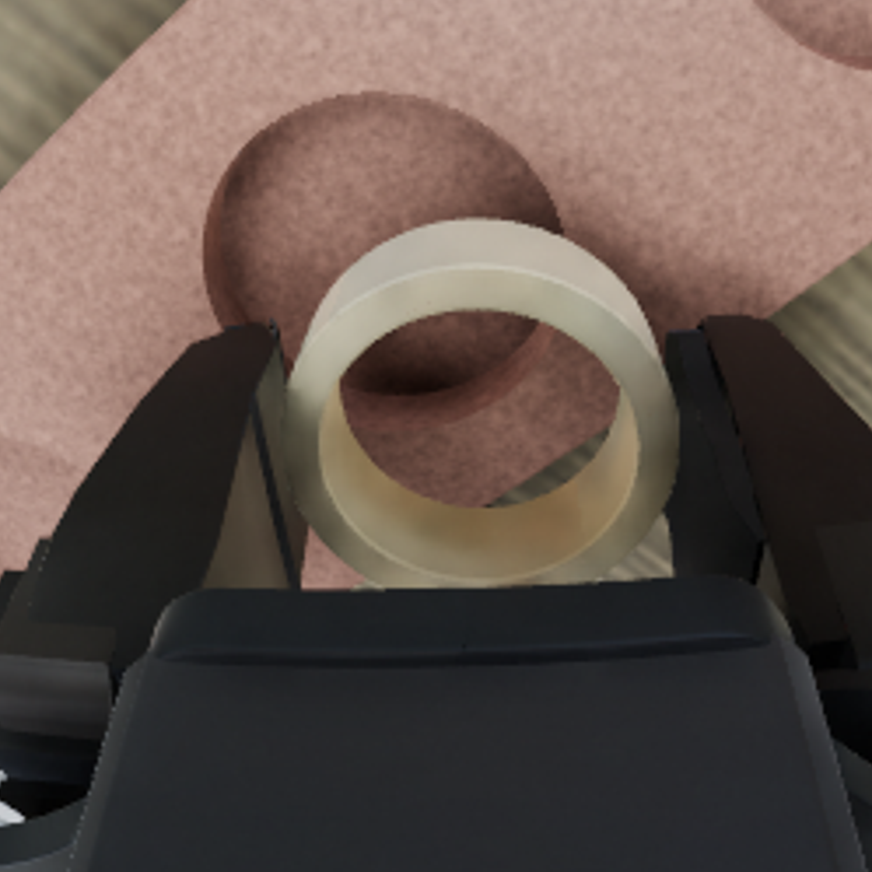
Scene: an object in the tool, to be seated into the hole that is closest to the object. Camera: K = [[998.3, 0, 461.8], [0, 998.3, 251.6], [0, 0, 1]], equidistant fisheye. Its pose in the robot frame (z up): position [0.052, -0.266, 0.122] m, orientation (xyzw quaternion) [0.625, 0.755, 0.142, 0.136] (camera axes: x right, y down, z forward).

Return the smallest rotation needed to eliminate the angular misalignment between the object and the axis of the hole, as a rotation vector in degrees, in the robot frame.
[0, 3, 0]
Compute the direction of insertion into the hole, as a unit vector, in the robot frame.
[0.00, 0.00, -1.00]
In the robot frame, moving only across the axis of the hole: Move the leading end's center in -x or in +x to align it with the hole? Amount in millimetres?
-x, 6.5 mm
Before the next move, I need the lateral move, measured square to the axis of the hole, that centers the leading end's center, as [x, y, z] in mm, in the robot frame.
[-6.5, -13.4, 0.0]
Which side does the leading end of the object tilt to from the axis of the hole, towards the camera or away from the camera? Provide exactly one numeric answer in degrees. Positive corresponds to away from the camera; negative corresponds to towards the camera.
3
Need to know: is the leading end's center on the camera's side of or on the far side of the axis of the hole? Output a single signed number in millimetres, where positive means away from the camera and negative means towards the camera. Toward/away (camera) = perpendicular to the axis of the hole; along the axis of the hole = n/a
7.2
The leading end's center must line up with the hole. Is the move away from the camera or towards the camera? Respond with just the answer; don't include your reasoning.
Towards
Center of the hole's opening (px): (382, 274)
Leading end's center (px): (480, 388)
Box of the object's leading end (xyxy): [303, 216, 658, 534]
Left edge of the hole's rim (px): (200, 250)
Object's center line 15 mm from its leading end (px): (479, 457)
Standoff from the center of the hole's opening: 11.7 mm
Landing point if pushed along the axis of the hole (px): (481, 340)
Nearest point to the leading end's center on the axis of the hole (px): (371, 317)
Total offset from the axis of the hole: 14.9 mm
